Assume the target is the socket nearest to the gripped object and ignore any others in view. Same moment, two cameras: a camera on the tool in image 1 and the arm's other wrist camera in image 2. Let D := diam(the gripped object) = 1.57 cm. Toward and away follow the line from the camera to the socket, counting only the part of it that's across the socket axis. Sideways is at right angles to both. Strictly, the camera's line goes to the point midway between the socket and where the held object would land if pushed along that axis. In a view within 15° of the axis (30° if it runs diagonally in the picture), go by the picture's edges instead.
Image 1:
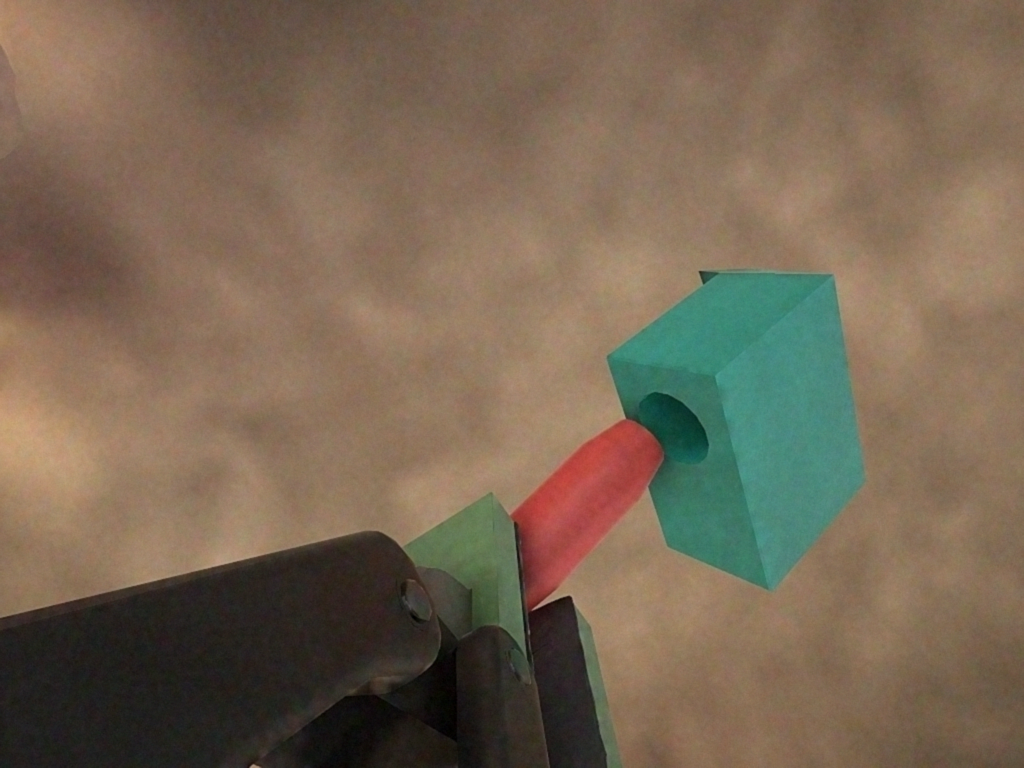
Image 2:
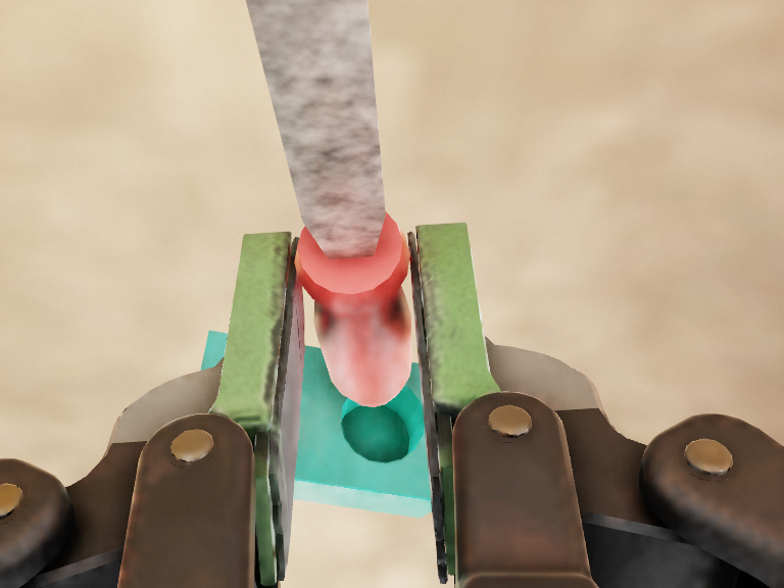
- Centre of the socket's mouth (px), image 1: (672, 428)
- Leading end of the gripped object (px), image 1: (640, 441)
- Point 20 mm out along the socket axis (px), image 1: (604, 487)
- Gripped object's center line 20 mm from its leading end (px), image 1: (576, 507)
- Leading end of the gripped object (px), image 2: (372, 377)
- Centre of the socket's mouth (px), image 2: (383, 420)
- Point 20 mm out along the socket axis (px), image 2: (393, 399)
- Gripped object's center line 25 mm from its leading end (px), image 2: (365, 336)
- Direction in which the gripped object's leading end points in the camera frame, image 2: [0.03, 0.37, 0.93]
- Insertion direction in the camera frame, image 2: [-0.10, 0.32, 0.94]
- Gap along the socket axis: 2.3 mm
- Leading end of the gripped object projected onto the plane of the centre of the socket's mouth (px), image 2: (371, 380)
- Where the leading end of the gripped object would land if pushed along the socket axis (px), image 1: (647, 435)

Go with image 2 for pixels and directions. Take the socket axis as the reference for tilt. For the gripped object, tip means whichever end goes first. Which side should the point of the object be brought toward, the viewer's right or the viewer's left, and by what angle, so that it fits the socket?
The viewer's left, 7.6°

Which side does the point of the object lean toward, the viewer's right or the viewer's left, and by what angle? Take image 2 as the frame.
The viewer's right, 7.6°

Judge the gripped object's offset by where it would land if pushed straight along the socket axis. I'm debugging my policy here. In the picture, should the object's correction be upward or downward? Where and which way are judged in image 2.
Downward

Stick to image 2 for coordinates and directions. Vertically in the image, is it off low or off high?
High

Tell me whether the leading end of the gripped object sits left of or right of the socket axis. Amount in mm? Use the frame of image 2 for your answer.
2.4 mm left

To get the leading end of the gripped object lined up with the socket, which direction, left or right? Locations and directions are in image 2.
Right

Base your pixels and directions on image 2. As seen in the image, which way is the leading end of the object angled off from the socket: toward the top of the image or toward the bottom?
bottom

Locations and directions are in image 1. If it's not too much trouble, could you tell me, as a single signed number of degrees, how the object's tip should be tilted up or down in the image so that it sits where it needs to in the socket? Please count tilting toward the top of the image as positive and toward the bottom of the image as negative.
-4.7°
